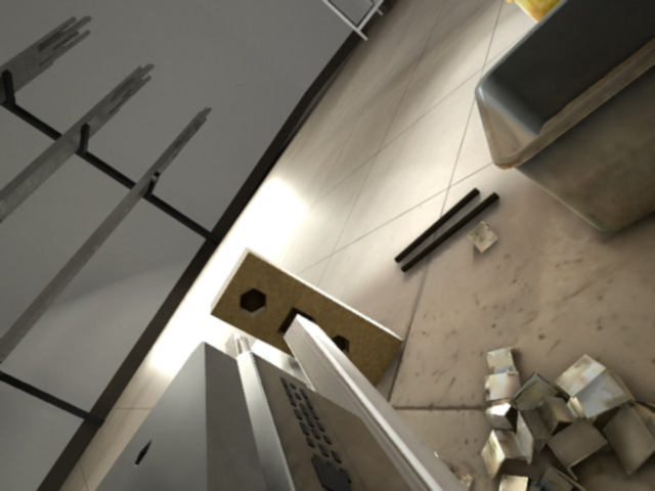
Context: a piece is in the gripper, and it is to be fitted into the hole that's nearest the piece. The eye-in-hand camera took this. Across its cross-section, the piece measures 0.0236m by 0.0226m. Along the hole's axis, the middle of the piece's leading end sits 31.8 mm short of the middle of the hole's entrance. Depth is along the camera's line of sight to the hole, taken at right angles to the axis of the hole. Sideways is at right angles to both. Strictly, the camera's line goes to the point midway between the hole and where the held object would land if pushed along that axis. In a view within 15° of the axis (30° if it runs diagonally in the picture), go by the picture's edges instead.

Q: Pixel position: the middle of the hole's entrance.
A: [296, 326]
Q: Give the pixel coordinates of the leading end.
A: [301, 331]
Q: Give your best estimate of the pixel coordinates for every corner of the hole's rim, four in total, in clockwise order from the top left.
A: [292, 306], [316, 319], [301, 345], [276, 332]
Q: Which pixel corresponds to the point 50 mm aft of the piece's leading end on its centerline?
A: [315, 350]
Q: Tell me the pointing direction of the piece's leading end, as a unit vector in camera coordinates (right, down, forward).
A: [-0.27, -0.09, 0.96]
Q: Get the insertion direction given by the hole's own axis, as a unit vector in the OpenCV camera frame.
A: [-0.26, -0.12, 0.96]
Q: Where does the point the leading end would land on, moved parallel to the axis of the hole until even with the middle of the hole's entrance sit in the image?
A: [294, 320]
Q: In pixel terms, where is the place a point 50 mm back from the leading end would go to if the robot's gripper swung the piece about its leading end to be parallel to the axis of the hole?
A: [313, 352]
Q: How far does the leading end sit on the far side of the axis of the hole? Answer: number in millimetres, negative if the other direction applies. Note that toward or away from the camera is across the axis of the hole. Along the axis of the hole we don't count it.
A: -5.8
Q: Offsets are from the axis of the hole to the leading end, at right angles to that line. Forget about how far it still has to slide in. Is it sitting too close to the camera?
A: Yes
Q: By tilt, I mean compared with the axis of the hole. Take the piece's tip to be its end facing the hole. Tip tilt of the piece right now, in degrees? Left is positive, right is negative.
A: +2°
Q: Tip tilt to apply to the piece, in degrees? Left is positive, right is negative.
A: -2°
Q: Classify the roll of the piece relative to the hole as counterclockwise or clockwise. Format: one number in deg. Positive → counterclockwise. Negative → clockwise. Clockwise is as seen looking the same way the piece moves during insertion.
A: -1
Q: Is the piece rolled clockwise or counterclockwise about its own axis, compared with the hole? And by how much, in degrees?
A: Clockwise, 1°
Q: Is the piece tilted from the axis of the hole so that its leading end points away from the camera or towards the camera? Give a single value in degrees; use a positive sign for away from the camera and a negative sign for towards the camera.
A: 1
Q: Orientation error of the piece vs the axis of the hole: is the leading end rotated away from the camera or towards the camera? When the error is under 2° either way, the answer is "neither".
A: neither
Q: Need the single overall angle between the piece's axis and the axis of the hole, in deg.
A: 2°
